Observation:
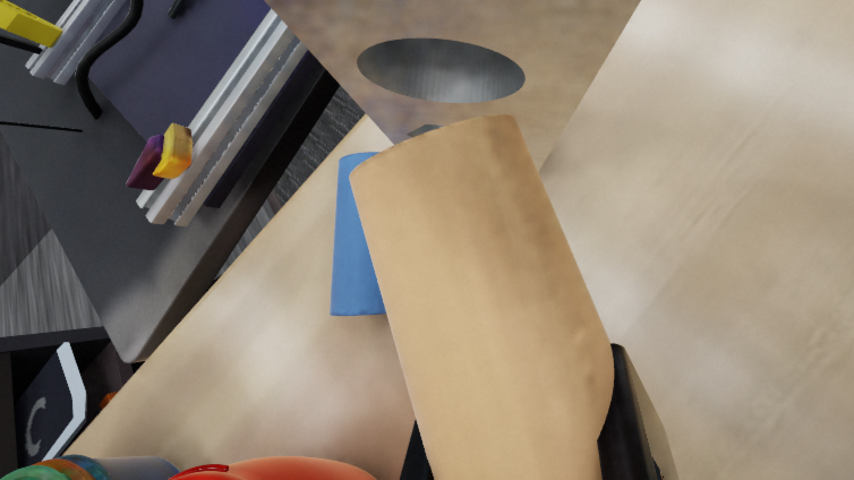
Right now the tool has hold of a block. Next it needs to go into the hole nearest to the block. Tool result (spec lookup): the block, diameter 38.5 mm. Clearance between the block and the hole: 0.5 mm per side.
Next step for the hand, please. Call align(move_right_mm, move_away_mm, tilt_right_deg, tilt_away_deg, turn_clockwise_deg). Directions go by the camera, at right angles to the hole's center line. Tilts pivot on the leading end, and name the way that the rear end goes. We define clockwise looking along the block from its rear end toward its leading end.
align(-0.1, 0.2, -25, -1, 0)
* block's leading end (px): (433, 148)
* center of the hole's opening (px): (440, 76)
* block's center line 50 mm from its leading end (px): (524, 406)
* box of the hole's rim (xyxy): [356, 38, 524, 103]
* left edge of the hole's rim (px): (356, 67)
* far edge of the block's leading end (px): (431, 162)
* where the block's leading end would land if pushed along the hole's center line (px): (441, 75)
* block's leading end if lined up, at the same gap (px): (432, 148)
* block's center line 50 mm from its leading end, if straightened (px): (403, 427)
